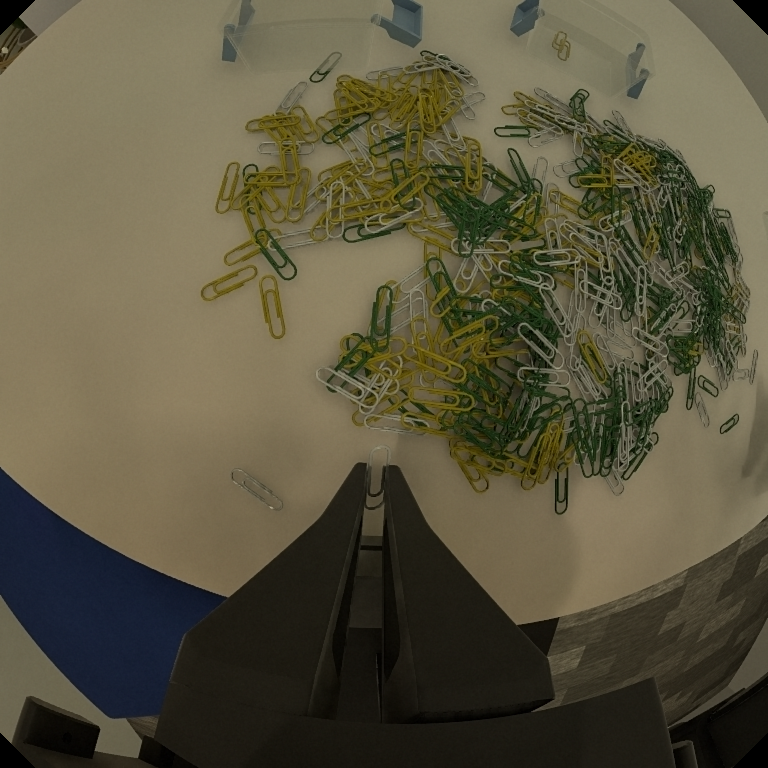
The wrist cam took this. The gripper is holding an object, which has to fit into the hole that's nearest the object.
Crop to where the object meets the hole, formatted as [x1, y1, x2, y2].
[280, 430, 430, 580]
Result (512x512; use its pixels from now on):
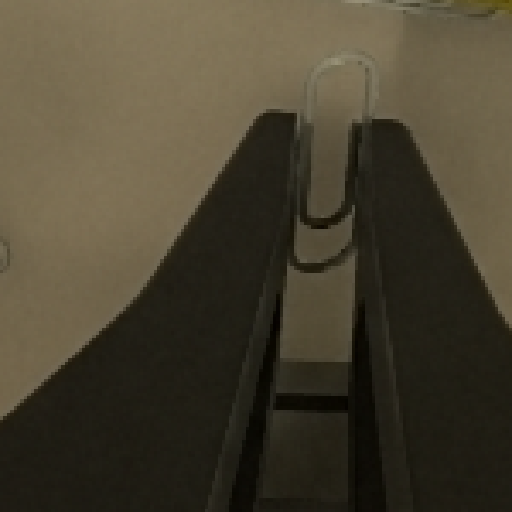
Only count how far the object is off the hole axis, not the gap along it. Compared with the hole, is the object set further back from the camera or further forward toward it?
Further back
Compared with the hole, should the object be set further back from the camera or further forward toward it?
Further forward
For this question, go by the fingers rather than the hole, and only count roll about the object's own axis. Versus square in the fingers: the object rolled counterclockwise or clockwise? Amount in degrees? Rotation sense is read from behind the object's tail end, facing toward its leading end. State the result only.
counterclockwise, 21°
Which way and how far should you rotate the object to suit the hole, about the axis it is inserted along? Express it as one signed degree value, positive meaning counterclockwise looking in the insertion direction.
-18°
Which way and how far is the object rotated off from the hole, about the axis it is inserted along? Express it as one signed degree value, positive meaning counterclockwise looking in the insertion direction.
+18°
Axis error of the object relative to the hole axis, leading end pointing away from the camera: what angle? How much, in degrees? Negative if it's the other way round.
10
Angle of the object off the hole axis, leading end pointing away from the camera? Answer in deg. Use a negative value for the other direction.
10
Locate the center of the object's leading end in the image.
[320, 270]
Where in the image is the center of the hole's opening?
[304, 402]
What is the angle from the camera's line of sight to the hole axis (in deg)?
42°
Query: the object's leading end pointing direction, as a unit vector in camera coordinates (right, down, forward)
[-0.07, 0.85, 0.52]
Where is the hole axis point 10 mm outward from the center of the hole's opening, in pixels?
[309, 336]
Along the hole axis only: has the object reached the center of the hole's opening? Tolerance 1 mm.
no
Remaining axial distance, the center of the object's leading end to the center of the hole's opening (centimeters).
1.58 cm
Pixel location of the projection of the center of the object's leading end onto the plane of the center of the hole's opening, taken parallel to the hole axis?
[312, 378]
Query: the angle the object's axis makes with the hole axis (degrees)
10°
